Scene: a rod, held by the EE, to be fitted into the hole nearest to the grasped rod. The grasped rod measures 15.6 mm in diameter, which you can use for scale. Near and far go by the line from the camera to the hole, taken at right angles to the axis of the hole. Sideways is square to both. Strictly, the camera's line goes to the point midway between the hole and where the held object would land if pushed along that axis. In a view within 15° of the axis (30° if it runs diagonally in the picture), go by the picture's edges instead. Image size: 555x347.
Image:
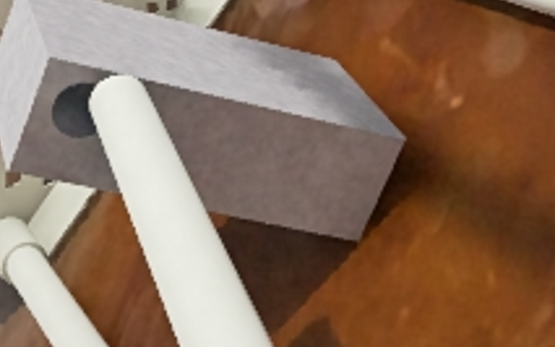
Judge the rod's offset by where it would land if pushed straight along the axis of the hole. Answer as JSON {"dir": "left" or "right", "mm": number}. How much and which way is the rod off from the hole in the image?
{"dir": "right", "mm": 9.8}
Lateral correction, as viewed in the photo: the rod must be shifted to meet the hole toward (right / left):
Left
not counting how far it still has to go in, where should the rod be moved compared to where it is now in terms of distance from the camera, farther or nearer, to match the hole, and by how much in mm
farther, 2.1 mm
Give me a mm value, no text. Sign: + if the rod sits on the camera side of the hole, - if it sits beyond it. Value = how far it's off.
2.1
